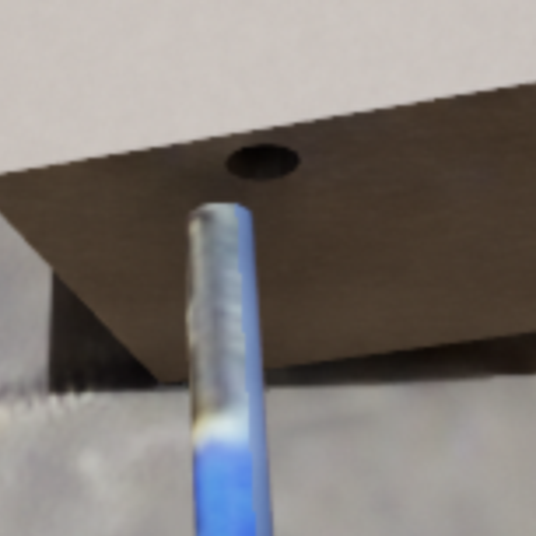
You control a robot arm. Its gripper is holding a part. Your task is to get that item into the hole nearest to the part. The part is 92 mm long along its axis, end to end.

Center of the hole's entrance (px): (262,162)
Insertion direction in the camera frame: [-0.06, -0.83, 0.55]
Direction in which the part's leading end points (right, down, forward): [-0.07, -0.80, 0.60]
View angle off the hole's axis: 61.3°
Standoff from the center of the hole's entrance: 5.2 mm
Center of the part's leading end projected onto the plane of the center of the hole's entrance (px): (217,182)
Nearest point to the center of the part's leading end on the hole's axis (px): (264,200)

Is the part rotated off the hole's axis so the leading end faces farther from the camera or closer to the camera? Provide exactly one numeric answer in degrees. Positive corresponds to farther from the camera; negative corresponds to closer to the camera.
3.2

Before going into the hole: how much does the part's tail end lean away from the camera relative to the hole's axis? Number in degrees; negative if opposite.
-3.2

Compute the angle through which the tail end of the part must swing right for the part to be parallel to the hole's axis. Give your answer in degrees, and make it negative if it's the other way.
-0.7

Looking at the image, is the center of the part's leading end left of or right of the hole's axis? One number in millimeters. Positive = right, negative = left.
-5.7

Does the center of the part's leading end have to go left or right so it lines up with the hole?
Right

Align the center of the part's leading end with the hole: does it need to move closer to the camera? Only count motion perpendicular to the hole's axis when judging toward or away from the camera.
Yes

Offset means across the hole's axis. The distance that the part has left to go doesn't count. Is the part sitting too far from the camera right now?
Yes
